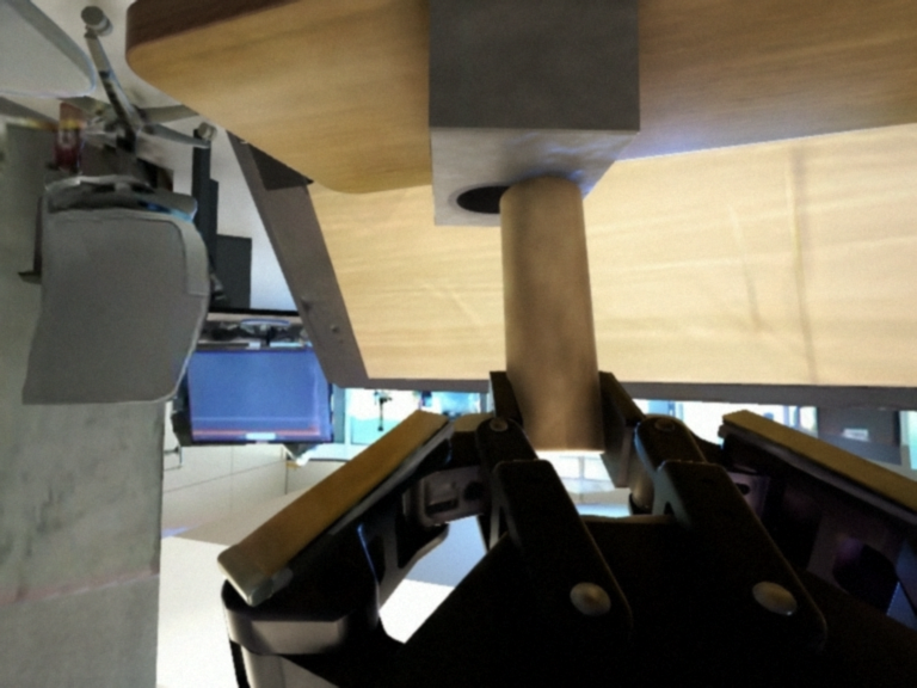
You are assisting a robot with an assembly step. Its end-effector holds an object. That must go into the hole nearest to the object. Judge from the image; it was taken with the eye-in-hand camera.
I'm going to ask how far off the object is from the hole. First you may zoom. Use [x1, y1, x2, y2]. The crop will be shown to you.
[390, 90, 800, 500]
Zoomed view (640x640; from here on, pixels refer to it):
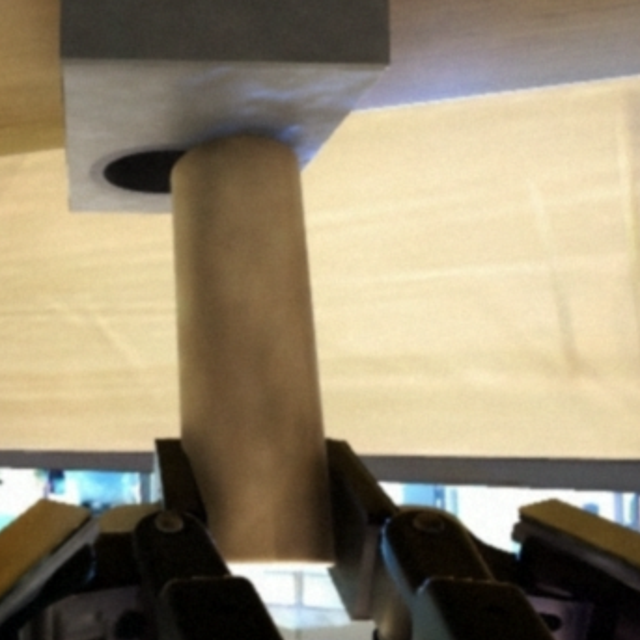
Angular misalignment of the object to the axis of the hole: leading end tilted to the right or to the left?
Left
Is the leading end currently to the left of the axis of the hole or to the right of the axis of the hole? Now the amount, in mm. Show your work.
Leading end at (234,171), hole at (165,173)
Gap along the axis ≈ 3.3 mm
Pushed straight in, it lands at (234,157)
Its miss has a component of 68.4 px to the right
Scale that way ≈ 4.23 px/mm
Offset = 68.4 / 4.23 = 16.2 mm
Answer: Right, 16.2 mm
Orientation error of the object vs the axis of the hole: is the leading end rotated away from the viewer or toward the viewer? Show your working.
If it were straight, the object would be seen about 71° from end-on
It's seen about 58° from end-on
Its back end leans 71 - 58 = 13° toward the viewer, so its leading end points away from the viewer
Answer: Away
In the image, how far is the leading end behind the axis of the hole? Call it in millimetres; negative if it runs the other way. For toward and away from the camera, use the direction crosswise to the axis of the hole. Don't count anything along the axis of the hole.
-8.8
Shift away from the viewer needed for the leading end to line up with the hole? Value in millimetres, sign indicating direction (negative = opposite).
8.8
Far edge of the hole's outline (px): (168,193)
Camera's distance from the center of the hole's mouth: 19.6 cm
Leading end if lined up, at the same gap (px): (165,186)
